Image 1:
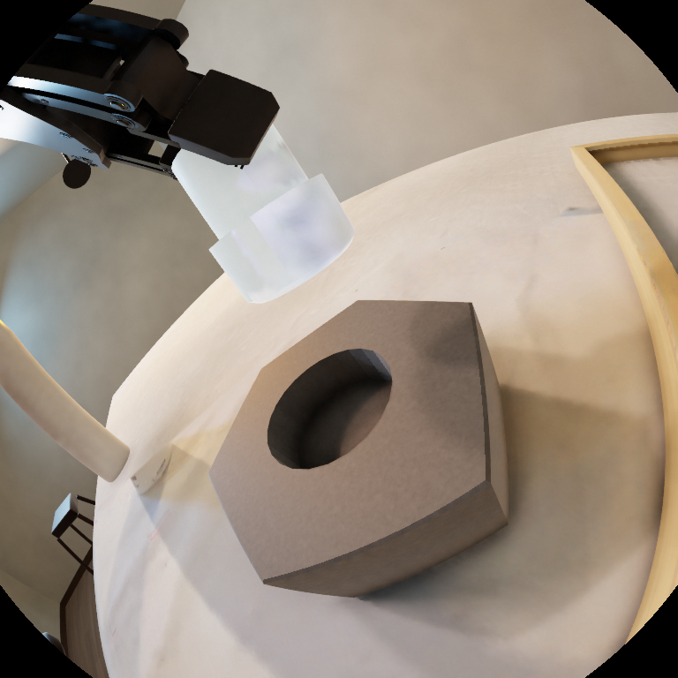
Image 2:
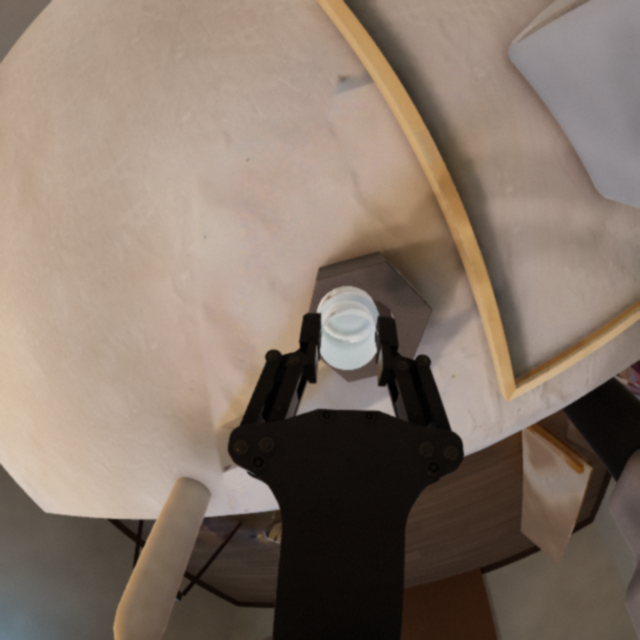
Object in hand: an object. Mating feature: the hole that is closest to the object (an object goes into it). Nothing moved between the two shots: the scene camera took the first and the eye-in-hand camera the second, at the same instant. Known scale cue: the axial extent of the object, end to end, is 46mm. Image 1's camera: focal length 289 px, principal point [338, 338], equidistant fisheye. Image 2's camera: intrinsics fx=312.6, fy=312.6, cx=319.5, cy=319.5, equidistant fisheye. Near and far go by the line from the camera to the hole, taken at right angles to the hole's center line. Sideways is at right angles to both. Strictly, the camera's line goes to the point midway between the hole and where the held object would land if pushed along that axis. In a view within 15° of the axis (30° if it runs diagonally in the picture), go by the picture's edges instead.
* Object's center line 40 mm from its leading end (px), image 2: [347, 339]
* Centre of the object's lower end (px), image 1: [301, 267]

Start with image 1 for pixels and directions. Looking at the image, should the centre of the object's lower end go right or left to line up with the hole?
Left

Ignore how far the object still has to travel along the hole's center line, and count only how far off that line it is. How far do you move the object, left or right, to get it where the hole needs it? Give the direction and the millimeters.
20.4 mm left
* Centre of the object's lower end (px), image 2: [346, 314]
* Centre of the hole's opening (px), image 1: [323, 403]
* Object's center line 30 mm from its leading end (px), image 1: [244, 183]
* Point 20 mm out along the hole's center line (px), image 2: [368, 338]
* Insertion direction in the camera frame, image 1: [0.54, 0.69, 0.48]
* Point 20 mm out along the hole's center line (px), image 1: [277, 356]
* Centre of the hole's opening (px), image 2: [366, 326]
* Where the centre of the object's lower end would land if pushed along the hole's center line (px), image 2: [345, 299]

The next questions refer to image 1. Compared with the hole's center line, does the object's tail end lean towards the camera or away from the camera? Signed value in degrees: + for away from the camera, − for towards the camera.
0.7

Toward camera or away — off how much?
17.0 mm away from the camera.
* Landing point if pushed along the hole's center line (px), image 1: [354, 337]
